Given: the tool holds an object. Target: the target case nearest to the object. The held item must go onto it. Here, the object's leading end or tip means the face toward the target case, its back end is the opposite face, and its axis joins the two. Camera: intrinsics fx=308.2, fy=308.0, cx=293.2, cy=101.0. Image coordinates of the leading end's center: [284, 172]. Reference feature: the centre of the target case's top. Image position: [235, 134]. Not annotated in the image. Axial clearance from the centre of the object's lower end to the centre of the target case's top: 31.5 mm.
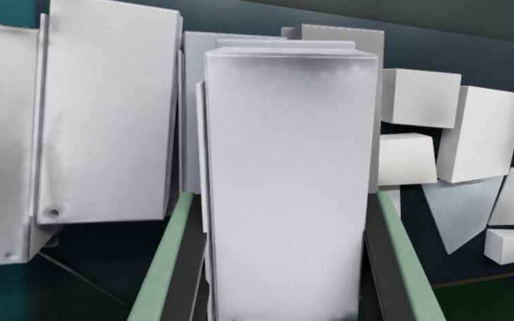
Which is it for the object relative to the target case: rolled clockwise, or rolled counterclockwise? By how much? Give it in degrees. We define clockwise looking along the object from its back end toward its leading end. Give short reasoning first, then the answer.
Across its leading end, its midline runs from [220, 172] to [346, 172]
Matched to the target case, that would run from [220, 171] to [346, 173]
So it's rolled about 1° counterclockwise
=> Counterclockwise, 1°
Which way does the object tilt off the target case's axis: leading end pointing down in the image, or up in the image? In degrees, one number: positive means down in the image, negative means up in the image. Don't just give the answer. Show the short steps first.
Leading end at [284, 172]
30 mm back along its center line: [285, 213]
If it were straight, that would be at [308, 198]
The difference has a component of 13.5 px down in the image
At about 2.95 px/mm, that's 13.5 / 2.95 = 4.6 mm
Its back end leans asin(4.6 / 30) = 9° that way, so its leading end points up in the image
=> -9
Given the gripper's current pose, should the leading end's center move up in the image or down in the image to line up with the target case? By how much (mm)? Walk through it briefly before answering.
Leading end at [284, 172], target case at [235, 134]
Gap along the axis ≈ 31.5 mm
Pushed straight on, it lands at [267, 155]
Its miss has a component of 22.3 px down in the image
Scale that way ≈ 1.93 px/mm
Offset = 22.3 / 1.93 = 11.6 mm
=> Up, 11.6 mm
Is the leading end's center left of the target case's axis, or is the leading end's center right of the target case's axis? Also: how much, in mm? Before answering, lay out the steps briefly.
Leading end at [284, 172], target case at [235, 134]
Gap along the axis ≈ 31.5 mm
Pushed straight on, it lands at [267, 155]
Its miss has a component of 32.7 px right
Scale that way ≈ 1.95 px/mm
Offset = 32.7 / 1.95 = 16.8 mm
=> Right, 16.8 mm
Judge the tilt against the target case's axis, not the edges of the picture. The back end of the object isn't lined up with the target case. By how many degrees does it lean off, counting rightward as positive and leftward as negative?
-14°
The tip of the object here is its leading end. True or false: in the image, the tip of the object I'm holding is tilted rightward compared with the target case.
True
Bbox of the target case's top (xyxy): [176, 30, 288, 238]
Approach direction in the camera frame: [-0.30, -0.07, 0.95]
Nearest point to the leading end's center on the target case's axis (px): [244, 148]
